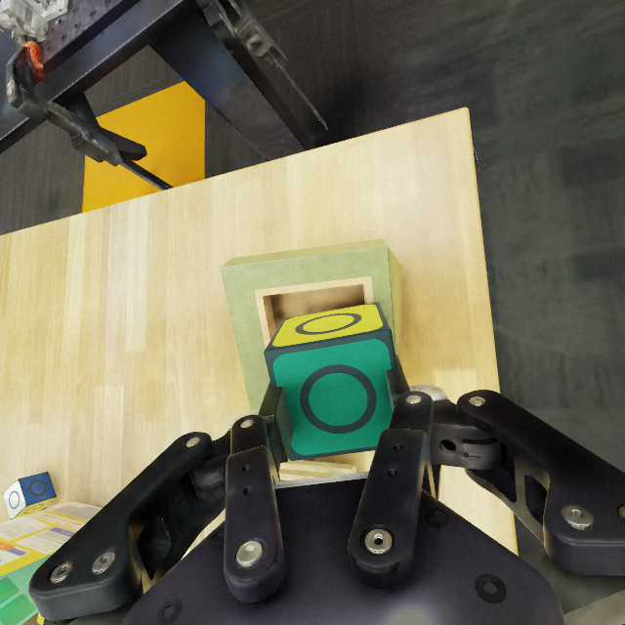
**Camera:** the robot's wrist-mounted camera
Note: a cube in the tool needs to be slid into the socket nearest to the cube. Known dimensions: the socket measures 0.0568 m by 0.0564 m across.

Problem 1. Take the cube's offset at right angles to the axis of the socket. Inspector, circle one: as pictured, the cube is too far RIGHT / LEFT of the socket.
Right
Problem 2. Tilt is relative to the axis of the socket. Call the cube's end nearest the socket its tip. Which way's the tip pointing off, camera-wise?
Away from the camera.
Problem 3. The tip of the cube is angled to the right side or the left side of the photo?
It is angled to the right side.
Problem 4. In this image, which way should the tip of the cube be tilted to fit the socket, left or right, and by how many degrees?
Left, 2 degrees
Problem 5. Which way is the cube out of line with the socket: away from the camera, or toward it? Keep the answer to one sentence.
It is out of line away from the camera.
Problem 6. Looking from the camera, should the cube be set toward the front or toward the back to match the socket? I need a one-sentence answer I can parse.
It should be set toward the front.
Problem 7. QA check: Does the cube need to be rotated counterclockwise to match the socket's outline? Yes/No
No
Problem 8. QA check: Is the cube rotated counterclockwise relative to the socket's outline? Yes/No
Yes
